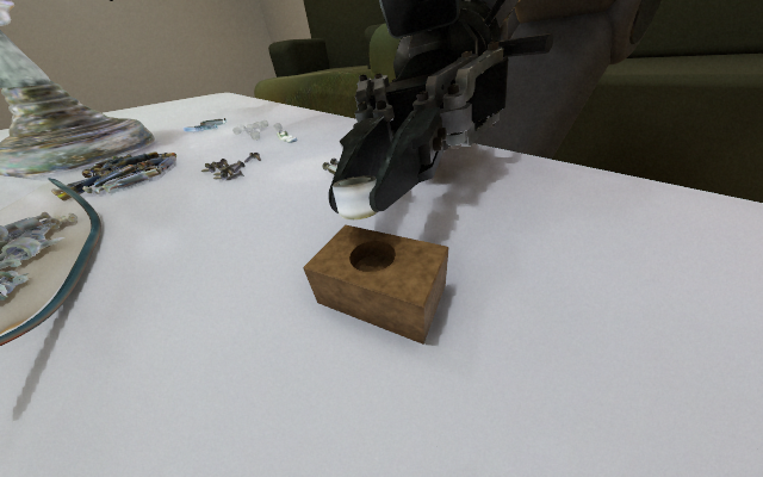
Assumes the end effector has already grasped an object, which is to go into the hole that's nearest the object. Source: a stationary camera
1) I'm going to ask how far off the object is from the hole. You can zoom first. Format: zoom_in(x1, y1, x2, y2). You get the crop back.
zoom_in(270, 120, 430, 280)
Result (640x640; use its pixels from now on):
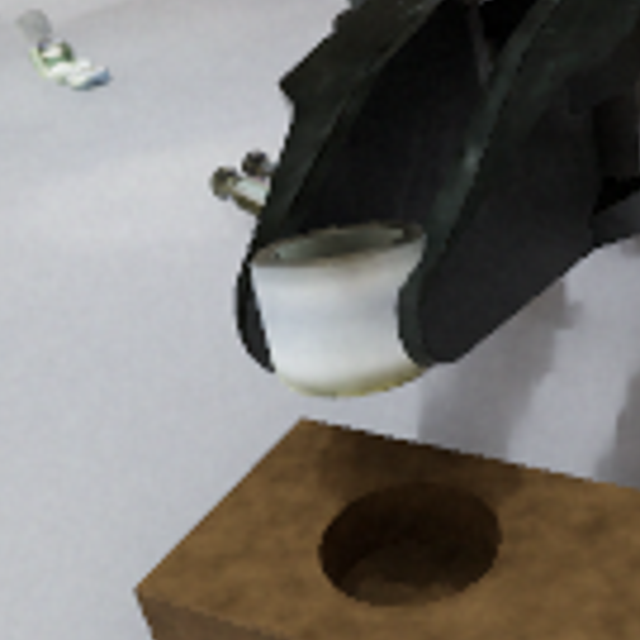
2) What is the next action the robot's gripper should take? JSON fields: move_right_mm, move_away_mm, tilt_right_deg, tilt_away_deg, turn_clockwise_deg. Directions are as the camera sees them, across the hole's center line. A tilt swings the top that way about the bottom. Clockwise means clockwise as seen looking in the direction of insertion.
{"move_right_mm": 1.6, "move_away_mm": -9.7, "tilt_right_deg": 1, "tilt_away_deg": -13, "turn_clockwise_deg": 0}
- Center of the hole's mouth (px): (409, 540)
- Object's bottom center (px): (363, 376)
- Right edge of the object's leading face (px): (443, 361)
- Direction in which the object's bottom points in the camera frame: [0.14, 0.90, 0.42]
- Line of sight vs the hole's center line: 49 degrees
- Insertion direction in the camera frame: [0.10, 0.78, 0.61]
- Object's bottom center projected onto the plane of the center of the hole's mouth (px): (381, 476)
